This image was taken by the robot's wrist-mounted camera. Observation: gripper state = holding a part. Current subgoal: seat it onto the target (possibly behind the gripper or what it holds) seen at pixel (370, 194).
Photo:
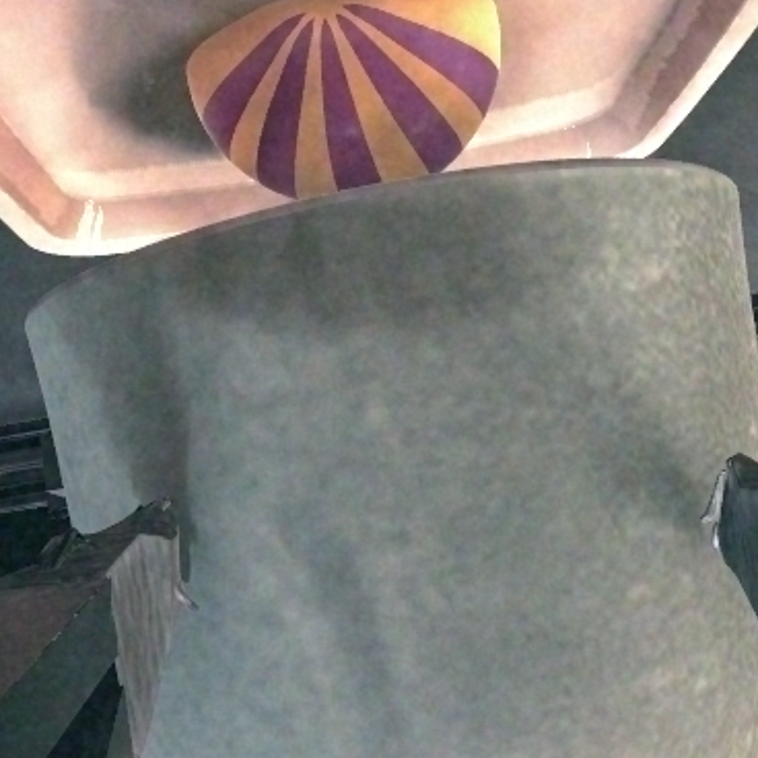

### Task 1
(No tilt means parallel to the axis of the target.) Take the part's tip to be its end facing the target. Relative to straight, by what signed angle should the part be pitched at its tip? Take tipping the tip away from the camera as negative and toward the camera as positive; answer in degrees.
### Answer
-5°
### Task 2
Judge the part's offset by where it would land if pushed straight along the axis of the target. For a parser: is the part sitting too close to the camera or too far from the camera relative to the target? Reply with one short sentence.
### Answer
It is too far from the camera.
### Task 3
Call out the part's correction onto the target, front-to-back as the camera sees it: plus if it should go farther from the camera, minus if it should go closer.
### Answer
-6 mm
